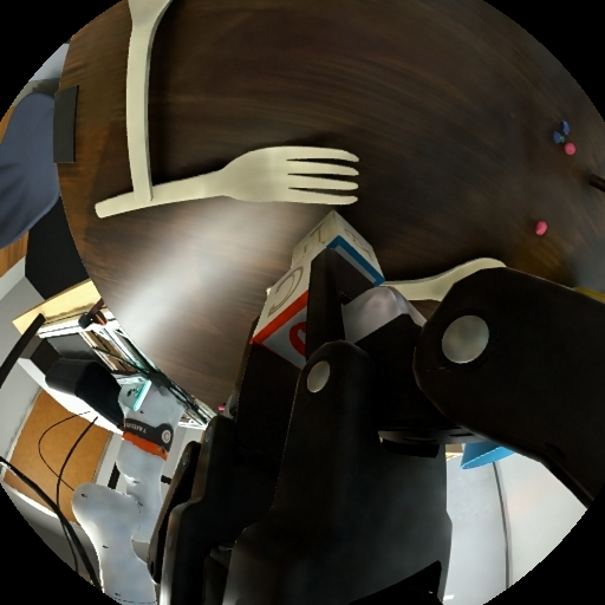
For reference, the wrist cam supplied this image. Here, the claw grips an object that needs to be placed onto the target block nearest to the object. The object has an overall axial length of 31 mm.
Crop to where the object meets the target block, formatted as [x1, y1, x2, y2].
[210, 190, 430, 410]
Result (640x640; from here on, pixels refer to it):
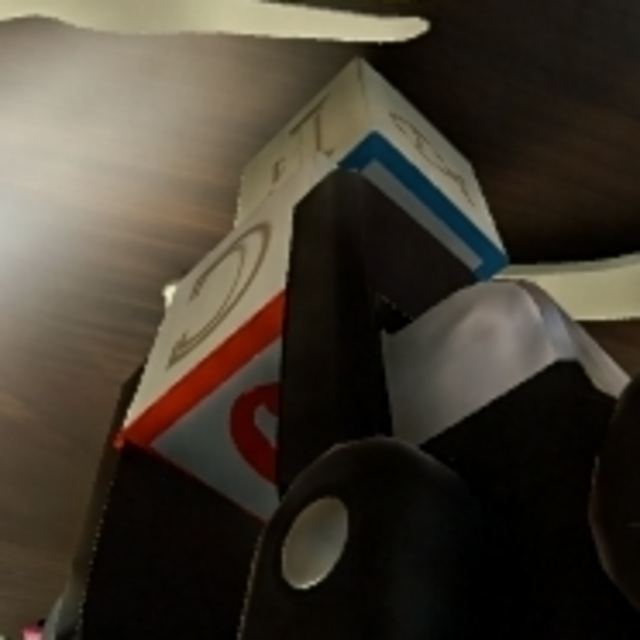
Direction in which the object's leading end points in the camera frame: [0.13, -0.59, 0.80]
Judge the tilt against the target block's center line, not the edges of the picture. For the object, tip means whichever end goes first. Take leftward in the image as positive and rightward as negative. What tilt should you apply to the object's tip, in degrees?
3°
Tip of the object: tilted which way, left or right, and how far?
3° to the right
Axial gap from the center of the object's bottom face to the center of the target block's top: 3.4 mm
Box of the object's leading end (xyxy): [175, 146, 476, 404]
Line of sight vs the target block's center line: 36°
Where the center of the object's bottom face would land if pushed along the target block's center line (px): (324, 275)
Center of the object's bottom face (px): (324, 290)
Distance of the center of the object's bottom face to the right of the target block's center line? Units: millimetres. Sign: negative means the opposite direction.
-6.3
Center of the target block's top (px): (370, 267)
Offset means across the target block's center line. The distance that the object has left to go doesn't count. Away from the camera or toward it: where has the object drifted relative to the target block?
Away from it
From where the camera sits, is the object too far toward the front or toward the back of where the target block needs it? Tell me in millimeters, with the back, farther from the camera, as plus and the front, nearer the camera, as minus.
+1.1 mm
